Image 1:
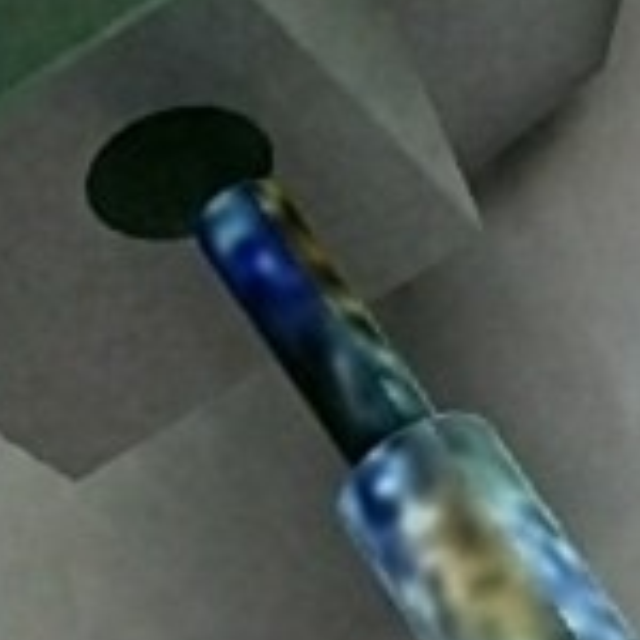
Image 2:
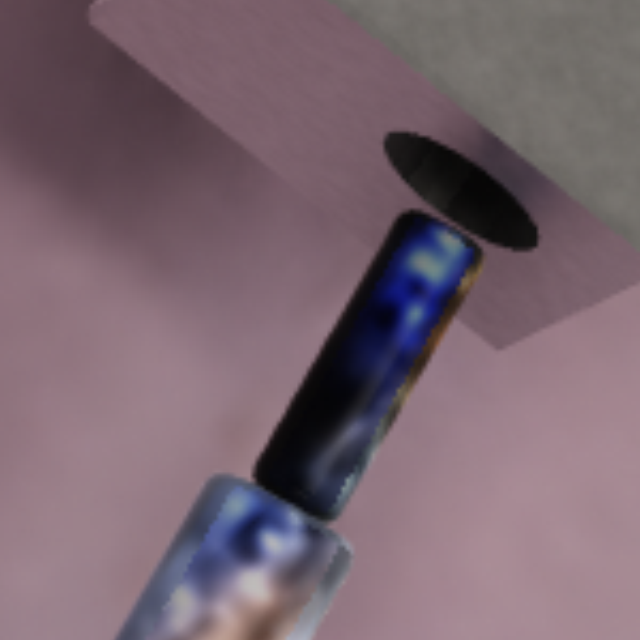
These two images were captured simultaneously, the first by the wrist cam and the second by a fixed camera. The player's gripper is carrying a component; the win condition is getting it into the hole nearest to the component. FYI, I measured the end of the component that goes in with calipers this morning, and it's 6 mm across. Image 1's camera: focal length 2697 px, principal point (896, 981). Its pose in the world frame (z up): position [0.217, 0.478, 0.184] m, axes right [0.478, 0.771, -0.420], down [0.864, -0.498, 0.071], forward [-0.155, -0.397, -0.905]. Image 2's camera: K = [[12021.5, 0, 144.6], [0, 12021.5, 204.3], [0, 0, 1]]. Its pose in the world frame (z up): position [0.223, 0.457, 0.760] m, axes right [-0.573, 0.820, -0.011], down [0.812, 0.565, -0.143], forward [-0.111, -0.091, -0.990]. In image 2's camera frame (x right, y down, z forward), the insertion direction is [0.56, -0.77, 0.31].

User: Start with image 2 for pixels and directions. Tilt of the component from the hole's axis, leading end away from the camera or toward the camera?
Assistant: Toward

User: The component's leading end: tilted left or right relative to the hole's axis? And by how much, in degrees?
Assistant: 6 degrees left

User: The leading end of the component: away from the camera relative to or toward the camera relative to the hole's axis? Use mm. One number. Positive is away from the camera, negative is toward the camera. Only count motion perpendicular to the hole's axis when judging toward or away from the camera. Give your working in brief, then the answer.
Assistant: Image 2: leading end at (448, 227), hole at (461, 191)
Image 1: leading end at (232, 206), hole at (180, 175)
Let g be the gap along the axis, d the offset away from image 2's camera, and s the offset to the right in image 2
s ≈ 0.6 mm
In image 2 it looks 2.2 mm out along the axis: 0.95 g + 0.32 d = 2.2
In image 1 it looks 2.2 mm across the axis (right is positive): 0.49 d + 0.87 s = 2.2
Solving: g = 1.2 mm, d = 3.4 mm
=> 3.4
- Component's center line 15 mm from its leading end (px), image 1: (368, 404)
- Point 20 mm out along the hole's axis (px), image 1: (286, 448)
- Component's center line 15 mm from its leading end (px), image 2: (323, 445)
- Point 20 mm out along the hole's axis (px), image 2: (272, 452)
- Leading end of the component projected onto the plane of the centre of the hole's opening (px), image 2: (459, 212)
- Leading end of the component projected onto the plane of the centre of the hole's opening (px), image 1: (226, 191)
